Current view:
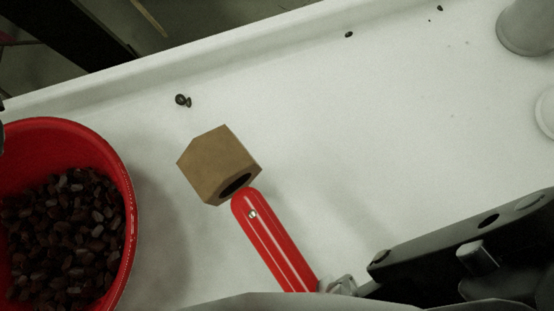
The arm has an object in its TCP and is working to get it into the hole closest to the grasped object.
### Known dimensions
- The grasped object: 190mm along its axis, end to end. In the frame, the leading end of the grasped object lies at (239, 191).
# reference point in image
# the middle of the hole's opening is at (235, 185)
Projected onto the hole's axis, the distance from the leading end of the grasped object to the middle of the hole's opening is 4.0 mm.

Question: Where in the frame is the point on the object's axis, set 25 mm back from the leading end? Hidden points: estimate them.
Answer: (264, 230)
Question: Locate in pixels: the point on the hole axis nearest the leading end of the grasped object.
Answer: (239, 191)
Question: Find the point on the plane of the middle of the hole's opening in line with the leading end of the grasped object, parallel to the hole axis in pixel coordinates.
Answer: (234, 185)
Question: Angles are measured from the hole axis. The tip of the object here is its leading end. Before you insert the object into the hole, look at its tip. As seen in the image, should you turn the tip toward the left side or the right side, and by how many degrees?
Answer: The left side, 3.5 degrees
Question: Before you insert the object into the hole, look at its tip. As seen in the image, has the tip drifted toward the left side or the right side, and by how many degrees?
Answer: The right side, 3.5 degrees
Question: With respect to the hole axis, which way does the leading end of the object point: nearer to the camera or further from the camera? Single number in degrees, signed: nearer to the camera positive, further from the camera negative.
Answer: -9.6
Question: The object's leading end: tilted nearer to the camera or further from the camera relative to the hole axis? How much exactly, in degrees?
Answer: further, 9.6°
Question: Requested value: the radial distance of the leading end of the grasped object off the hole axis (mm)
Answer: 1.7 mm
